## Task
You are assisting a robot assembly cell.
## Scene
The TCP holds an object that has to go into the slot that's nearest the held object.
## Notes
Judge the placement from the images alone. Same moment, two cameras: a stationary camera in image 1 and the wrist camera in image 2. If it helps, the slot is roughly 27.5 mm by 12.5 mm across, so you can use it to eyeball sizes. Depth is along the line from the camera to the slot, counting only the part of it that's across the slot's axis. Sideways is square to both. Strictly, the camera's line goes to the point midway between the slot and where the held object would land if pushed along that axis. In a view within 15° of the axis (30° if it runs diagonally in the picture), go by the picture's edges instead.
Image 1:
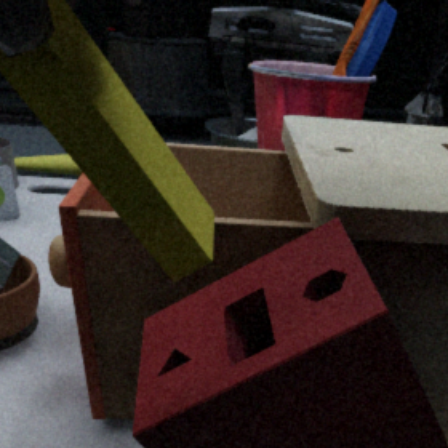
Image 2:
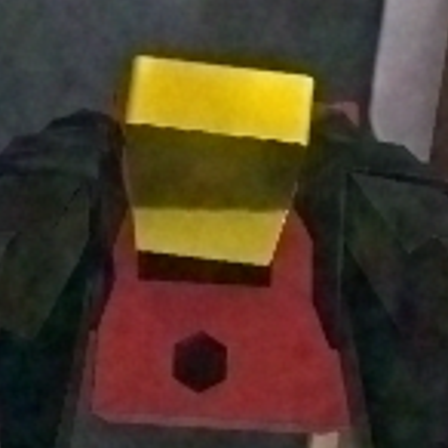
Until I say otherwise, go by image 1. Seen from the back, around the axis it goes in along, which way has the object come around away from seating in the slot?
Clockwise
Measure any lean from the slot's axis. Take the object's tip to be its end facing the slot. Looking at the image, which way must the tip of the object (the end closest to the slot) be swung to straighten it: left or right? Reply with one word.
left
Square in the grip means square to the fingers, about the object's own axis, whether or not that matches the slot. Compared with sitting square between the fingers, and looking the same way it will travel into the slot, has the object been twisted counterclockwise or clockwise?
clockwise
